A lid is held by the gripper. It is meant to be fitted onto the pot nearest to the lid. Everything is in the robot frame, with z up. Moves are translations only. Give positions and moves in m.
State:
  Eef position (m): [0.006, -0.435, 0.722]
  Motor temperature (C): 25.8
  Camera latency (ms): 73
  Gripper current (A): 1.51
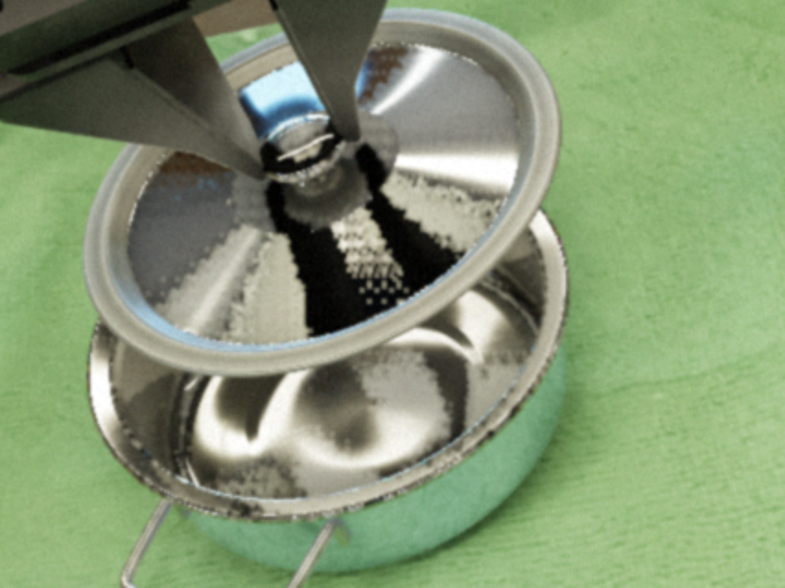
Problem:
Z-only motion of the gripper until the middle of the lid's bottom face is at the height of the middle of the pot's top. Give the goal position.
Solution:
[0.006, -0.435, 0.700]

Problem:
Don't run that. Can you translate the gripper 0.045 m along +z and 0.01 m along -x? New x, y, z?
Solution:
[-0.004, -0.435, 0.767]
